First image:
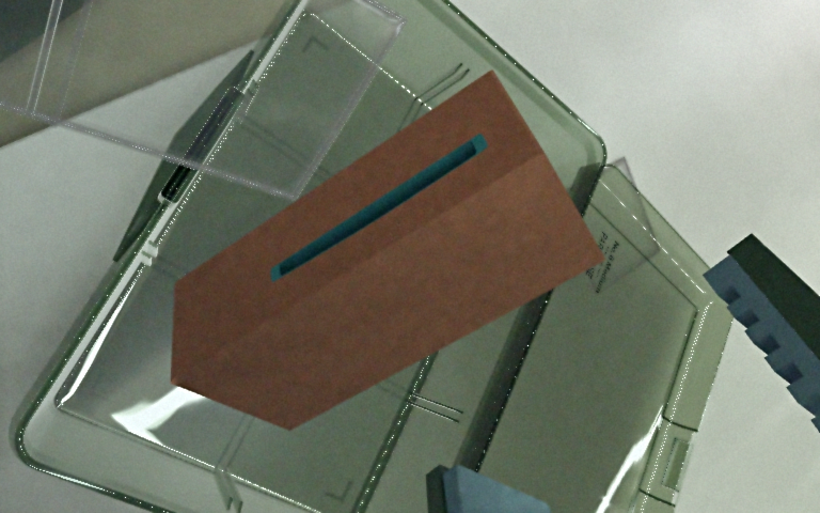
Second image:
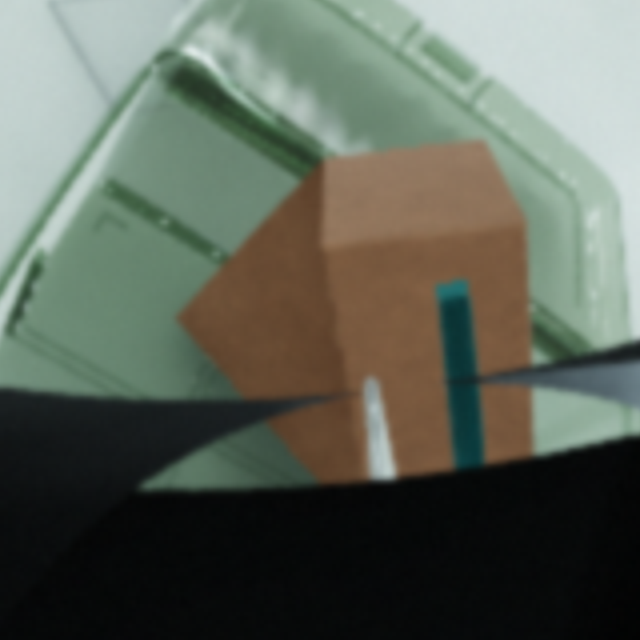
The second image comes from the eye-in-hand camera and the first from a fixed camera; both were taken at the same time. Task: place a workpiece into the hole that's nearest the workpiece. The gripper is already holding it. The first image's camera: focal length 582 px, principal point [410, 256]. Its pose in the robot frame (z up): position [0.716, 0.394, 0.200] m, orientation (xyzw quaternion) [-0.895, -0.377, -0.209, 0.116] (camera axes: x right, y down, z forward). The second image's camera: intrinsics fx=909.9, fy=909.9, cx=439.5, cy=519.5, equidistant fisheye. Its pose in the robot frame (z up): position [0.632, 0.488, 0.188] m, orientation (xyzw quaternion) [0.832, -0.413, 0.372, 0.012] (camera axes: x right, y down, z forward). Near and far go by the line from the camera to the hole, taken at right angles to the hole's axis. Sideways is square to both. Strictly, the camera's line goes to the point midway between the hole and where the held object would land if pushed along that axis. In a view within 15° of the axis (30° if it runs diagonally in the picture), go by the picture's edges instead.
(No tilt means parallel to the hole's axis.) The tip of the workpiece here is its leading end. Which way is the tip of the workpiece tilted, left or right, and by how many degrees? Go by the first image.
Right, 23 degrees
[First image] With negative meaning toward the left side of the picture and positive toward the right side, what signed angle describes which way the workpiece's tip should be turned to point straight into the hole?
-23°
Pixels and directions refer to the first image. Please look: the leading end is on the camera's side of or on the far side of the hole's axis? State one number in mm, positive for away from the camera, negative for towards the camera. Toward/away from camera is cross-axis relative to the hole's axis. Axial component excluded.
11.5
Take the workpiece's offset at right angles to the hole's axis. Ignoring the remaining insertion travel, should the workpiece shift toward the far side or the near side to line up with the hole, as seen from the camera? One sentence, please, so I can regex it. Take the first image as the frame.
It should shift toward the near side.
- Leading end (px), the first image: [346, 119]
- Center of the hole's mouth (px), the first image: [372, 212]
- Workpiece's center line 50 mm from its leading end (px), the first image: [94, 17]
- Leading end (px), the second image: [386, 465]
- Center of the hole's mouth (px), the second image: [467, 433]
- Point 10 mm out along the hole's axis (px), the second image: [474, 467]
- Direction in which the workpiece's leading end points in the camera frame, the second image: [-0.13, -0.90, 0.41]
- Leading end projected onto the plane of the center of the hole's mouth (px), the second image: [382, 414]
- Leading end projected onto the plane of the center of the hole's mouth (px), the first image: [382, 158]
